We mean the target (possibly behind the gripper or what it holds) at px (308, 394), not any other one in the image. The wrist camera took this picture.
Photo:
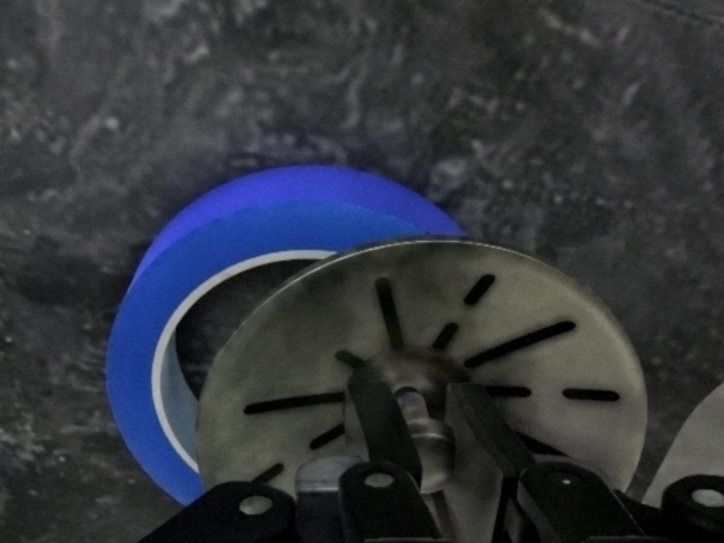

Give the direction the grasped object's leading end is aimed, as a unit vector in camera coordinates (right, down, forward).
[0.00, -0.49, 0.87]
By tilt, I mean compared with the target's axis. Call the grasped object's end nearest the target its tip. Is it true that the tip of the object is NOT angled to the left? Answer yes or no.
no
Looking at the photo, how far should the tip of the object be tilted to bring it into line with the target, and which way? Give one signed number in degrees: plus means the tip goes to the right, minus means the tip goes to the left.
3.2°
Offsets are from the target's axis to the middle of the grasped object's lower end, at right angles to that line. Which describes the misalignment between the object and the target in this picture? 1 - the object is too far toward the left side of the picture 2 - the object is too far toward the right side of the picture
2
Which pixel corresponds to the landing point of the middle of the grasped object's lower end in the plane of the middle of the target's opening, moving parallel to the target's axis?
[394, 317]
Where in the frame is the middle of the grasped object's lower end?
[405, 397]
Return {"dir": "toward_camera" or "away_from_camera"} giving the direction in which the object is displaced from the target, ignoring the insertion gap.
{"dir": "toward_camera"}
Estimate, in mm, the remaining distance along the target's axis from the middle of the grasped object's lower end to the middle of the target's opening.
34.2 mm
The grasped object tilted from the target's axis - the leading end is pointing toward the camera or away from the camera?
Away
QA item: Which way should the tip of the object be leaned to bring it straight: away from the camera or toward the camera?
The tip should be leaned 2.0° toward the camera.
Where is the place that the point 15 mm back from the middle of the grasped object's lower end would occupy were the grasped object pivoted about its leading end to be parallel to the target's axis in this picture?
[411, 441]
